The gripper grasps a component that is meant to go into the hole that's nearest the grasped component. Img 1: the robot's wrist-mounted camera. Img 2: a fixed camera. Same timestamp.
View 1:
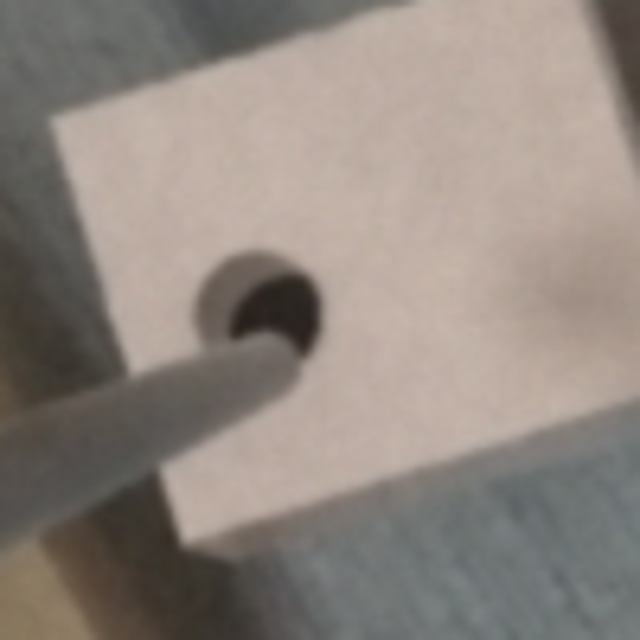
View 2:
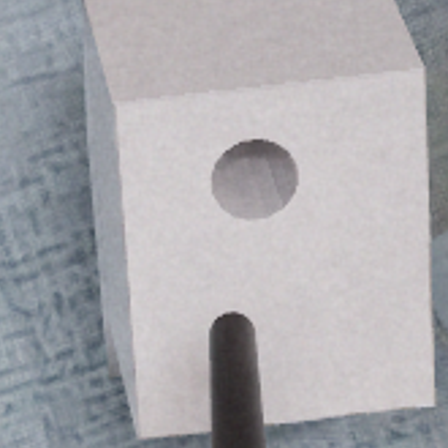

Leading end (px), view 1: x=270, y=365
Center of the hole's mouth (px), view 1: x=257, y=314
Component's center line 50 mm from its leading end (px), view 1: x=139, y=423
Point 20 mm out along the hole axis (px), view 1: x=224, y=293
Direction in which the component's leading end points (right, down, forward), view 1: [0.21, 0.04, 0.98]
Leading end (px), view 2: x=232, y=329
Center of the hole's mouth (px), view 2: x=254, y=179
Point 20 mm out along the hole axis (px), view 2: x=283, y=266
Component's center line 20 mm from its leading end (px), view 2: x=236, y=416
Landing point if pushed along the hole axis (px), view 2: x=194, y=205
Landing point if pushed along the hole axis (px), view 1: x=314, y=390

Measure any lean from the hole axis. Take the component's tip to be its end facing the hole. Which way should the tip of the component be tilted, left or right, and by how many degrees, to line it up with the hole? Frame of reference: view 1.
Left, 2 degrees

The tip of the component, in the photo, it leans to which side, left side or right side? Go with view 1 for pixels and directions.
right

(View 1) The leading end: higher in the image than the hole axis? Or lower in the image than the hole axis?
Lower

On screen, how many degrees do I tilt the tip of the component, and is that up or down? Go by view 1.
8°, down

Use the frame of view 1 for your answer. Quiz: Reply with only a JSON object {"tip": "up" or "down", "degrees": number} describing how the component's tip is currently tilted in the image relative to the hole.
{"tip": "up", "degrees": 8}

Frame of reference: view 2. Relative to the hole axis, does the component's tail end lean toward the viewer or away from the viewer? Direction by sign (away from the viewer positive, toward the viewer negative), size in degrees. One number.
-6
